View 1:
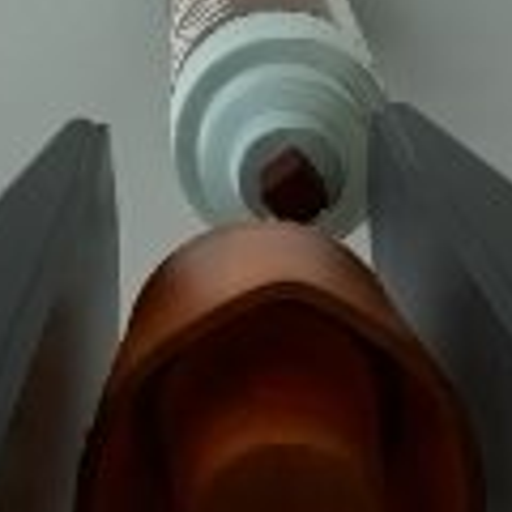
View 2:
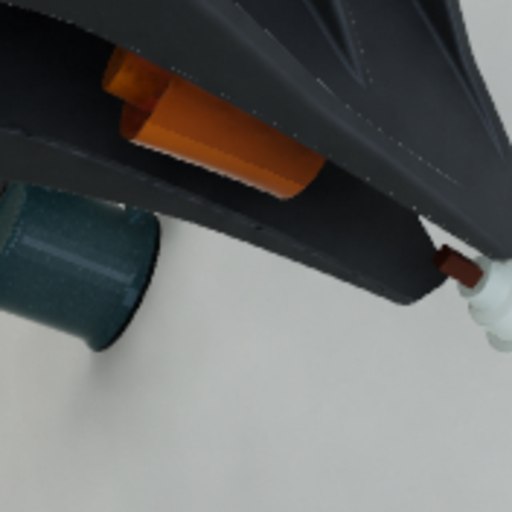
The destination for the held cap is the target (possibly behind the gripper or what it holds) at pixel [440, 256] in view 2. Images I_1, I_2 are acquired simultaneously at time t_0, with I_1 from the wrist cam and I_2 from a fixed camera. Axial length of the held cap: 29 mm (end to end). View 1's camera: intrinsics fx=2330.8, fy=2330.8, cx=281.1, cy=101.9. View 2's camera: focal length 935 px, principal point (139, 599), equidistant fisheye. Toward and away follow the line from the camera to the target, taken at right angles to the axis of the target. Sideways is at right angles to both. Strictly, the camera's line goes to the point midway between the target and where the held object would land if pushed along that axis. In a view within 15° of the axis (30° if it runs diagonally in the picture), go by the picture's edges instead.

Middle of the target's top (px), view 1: (295, 201)
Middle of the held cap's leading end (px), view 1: (262, 352)
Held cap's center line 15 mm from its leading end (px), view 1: (271, 439)
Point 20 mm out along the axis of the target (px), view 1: (310, 276)
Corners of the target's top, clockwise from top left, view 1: (257, 199), (297, 163), (333, 203), (293, 238)
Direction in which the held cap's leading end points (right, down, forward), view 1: [-0.04, -0.18, 0.98]
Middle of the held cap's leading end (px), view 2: (305, 150)
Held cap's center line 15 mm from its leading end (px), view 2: (211, 101)
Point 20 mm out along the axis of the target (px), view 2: (338, 197)
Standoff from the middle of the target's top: 28.3 mm
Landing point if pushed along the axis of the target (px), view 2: (455, 238)
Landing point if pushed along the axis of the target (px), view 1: (249, 232)
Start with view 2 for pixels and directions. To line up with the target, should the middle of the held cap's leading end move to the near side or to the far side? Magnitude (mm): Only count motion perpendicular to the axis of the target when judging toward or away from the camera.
1.1 mm to the far side
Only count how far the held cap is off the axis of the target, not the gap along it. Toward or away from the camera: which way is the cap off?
Toward the camera
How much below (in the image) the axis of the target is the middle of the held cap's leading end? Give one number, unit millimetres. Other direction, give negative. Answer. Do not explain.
-3.6
